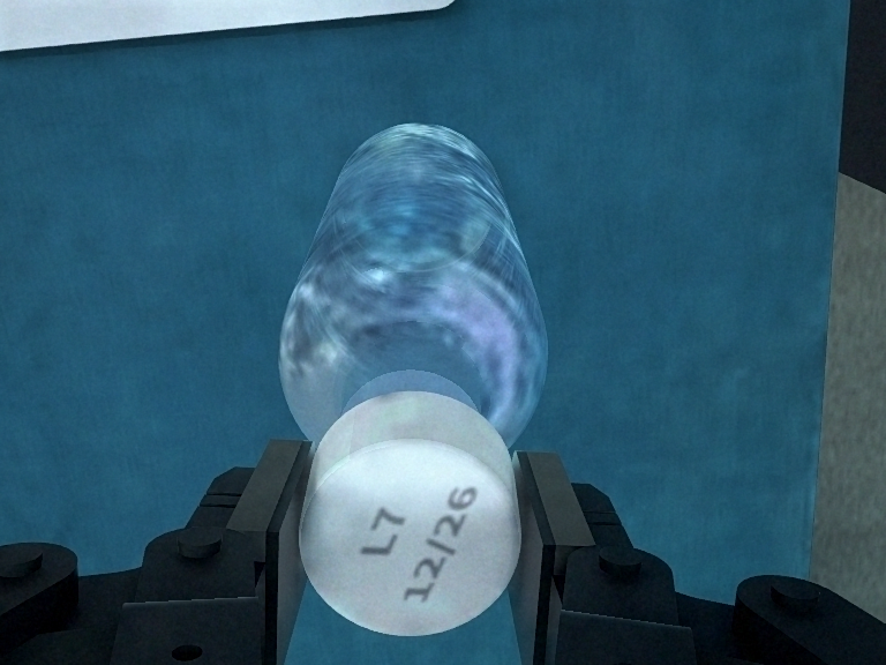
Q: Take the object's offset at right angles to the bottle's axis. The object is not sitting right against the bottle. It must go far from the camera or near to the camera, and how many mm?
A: Far from the camera, by 2 mm.
